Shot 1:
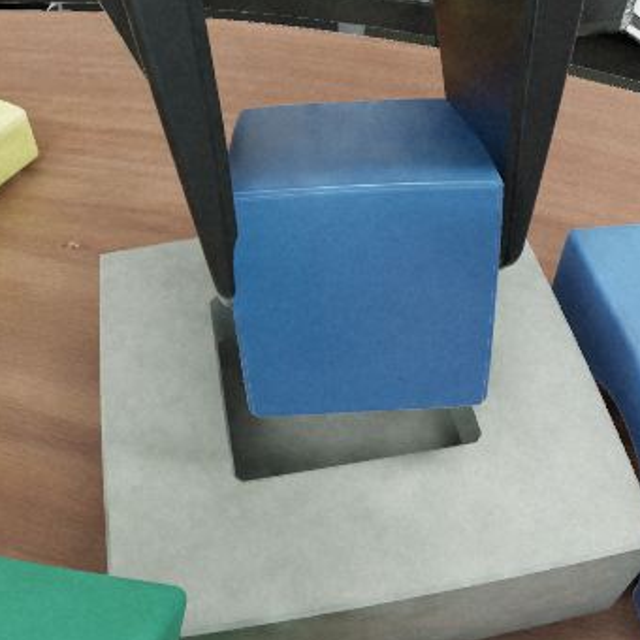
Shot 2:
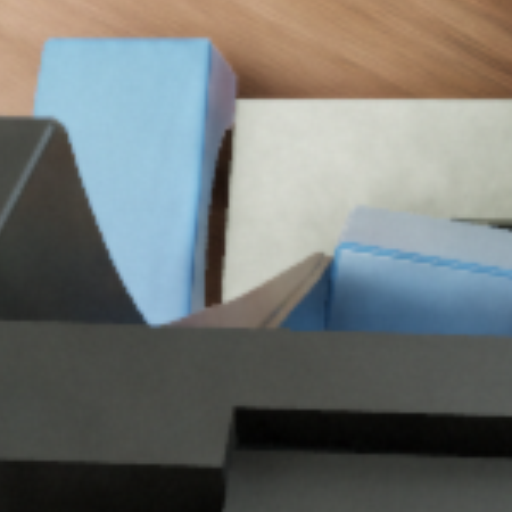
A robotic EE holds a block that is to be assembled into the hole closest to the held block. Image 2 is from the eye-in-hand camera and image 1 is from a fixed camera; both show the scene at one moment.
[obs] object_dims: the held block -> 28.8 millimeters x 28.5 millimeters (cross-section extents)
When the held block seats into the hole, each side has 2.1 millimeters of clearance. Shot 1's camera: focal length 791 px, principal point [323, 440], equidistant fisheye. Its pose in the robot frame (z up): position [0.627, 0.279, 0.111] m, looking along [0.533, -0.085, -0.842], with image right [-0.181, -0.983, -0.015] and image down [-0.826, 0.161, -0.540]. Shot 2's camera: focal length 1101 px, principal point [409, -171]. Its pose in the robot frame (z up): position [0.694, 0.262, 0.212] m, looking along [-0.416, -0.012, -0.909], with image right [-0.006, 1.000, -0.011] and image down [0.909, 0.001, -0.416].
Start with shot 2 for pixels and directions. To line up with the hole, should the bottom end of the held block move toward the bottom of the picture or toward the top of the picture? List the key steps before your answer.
Leading end at [428, 314], hole at [448, 329]
Gap along the axis ≈ 5.5 mm
Pushed straight in, it lands at [428, 314]
Its miss has a component of 14.1 px toward the top of the picture
Scale that way ≈ 7.03 px/mm
Offset = 14.1 / 7.03 = 2.0 mm
=> down
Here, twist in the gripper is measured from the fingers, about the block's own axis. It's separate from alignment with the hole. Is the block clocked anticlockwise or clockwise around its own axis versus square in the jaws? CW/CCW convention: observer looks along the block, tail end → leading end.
clockwise
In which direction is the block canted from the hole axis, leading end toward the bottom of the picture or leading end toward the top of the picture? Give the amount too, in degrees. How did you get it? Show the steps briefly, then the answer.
Leading end at [428, 314]
10 mm back along its center line: [428, 333]
If it were straight, that would be at [428, 313]
The difference has a component of 20.1 px toward the bottom of the picture
At about 7.66 px/mm, that's 20.1 / 7.66 = 2.6 mm
Its tail end leans asin(2.6 / 10) = 15° that way, so its leading end points toward the top of the picture
=> 15 degrees up
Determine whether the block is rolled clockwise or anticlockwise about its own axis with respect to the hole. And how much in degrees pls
9 degrees clockwise
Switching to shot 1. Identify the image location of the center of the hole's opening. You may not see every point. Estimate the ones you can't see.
[337, 363]
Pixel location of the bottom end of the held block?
[362, 345]
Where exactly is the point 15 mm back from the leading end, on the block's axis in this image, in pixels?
[359, 246]
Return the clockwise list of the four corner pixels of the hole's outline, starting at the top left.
[208, 297], [421, 266], [484, 441], [233, 483]
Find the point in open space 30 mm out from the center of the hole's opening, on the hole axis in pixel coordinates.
[336, 196]
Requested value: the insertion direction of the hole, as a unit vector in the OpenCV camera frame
[0.02, 0.54, 0.84]
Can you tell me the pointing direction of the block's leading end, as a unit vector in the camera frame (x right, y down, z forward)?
[0.06, 0.74, 0.67]
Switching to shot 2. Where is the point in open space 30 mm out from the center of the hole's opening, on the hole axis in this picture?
[453, 328]
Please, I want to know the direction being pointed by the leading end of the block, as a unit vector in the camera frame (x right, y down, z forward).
[0.02, 0.16, 0.99]
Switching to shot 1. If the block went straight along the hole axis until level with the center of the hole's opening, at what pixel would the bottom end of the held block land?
[361, 370]
